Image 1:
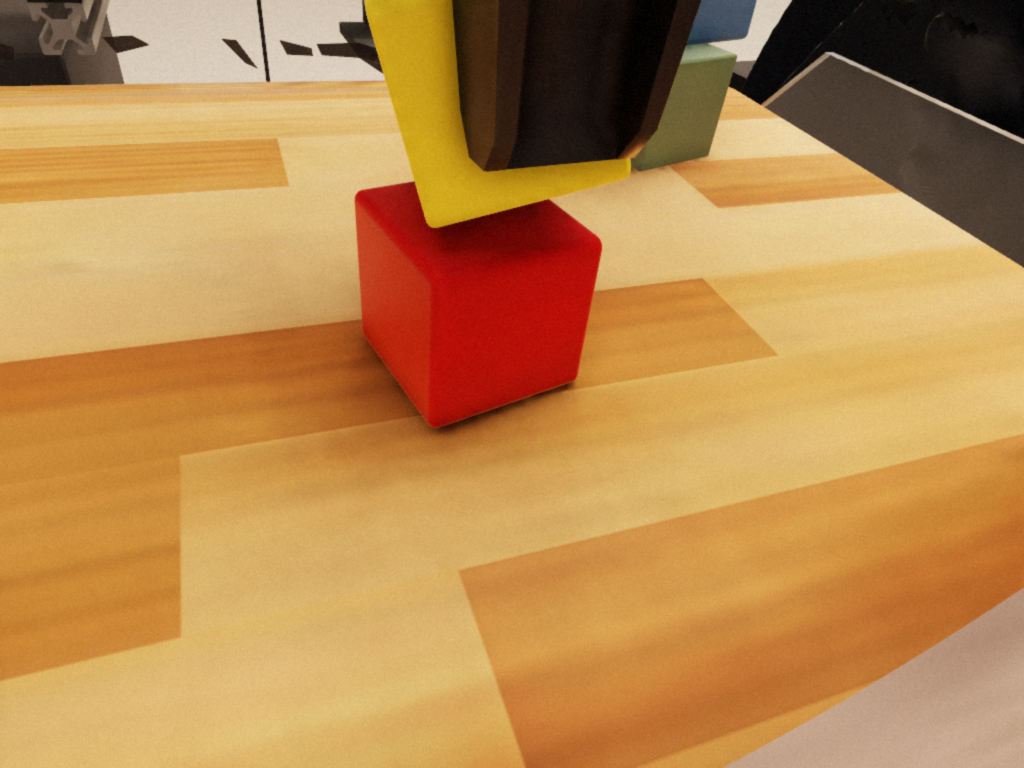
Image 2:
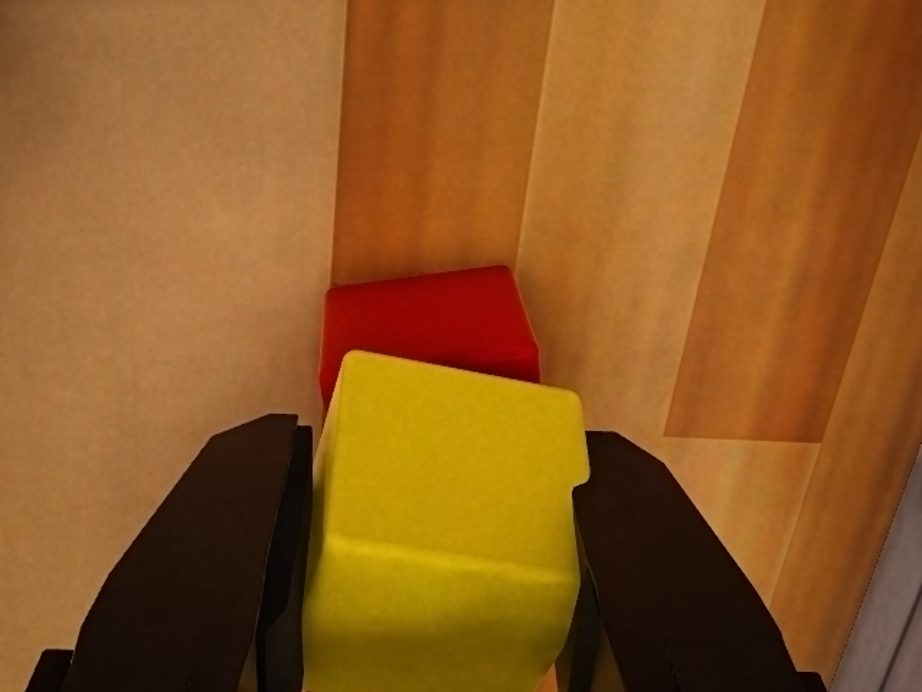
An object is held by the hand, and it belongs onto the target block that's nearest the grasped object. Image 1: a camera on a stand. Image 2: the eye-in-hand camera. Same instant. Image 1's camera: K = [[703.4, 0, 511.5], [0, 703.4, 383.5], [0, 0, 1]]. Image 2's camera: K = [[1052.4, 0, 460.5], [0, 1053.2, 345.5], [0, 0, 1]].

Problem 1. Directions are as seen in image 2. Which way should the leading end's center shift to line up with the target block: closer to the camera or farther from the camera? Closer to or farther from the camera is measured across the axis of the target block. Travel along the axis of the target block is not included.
Farther
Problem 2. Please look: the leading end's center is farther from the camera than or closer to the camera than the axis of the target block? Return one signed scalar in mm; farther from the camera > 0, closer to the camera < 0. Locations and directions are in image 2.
-6.1
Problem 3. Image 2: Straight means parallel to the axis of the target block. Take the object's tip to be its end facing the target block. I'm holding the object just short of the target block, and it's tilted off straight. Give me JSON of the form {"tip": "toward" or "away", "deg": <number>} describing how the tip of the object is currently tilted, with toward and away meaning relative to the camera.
{"tip": "toward", "deg": 14.1}
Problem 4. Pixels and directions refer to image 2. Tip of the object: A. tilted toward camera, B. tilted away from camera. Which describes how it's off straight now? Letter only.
A
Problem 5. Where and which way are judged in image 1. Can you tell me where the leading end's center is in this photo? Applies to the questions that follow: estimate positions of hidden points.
[511, 164]
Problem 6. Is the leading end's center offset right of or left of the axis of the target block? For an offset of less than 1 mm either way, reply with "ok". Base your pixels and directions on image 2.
ok
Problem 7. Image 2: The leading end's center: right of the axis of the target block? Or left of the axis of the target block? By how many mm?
Left, 0.5 mm
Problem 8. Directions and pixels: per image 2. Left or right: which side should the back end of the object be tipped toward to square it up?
Right
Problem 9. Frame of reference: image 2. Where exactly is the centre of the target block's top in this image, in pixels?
[440, 453]
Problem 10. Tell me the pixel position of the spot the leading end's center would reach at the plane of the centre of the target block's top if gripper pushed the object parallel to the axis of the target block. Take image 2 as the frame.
[431, 416]
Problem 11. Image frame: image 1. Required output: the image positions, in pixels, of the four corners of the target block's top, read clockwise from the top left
[350, 187], [507, 162], [607, 238], [435, 279]
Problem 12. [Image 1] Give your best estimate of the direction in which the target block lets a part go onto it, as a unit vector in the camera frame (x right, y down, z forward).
[-0.09, 0.76, 0.64]
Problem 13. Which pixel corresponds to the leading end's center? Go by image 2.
[435, 444]
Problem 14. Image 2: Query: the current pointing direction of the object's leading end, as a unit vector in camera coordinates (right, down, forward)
[-0.02, -0.68, 0.73]
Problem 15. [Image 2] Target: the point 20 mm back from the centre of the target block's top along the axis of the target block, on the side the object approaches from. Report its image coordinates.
[454, 544]
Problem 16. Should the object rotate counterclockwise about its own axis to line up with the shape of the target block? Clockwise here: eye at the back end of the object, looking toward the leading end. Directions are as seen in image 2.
Yes
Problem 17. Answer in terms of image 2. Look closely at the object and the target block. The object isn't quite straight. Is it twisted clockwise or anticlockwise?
clockwise
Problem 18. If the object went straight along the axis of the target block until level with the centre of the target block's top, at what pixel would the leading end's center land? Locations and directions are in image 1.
[507, 204]
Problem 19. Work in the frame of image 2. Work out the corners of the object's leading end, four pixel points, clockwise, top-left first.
[345, 342], [582, 388], [511, 528], [303, 494]
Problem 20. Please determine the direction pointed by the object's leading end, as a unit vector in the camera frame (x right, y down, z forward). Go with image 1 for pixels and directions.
[0.17, 0.73, 0.67]
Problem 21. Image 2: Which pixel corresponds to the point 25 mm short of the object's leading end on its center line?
[435, 608]
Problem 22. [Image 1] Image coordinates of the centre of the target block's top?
[476, 212]
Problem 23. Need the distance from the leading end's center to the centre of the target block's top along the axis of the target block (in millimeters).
6.7 mm
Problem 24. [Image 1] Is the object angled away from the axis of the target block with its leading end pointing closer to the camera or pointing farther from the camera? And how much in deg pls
Farther, 2.5°
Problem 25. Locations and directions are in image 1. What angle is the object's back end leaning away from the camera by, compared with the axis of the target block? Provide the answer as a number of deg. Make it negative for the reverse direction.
-2.5
